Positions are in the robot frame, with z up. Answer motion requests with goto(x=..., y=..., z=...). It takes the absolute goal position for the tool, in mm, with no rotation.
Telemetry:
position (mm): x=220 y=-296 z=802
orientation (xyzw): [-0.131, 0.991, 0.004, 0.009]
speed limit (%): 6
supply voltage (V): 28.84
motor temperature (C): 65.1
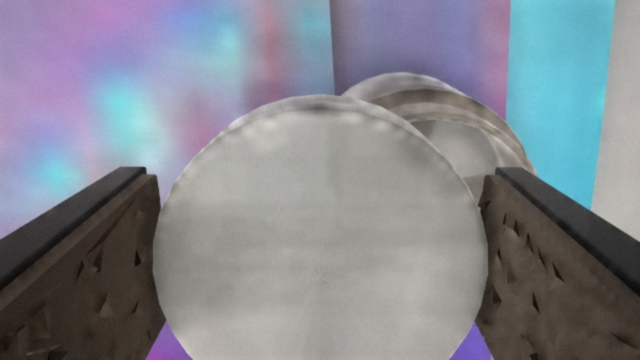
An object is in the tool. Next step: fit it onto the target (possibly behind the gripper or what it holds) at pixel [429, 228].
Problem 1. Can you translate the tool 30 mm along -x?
goto(x=190, y=-296, z=802)
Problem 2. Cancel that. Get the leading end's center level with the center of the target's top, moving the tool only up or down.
goto(x=220, y=-296, z=792)
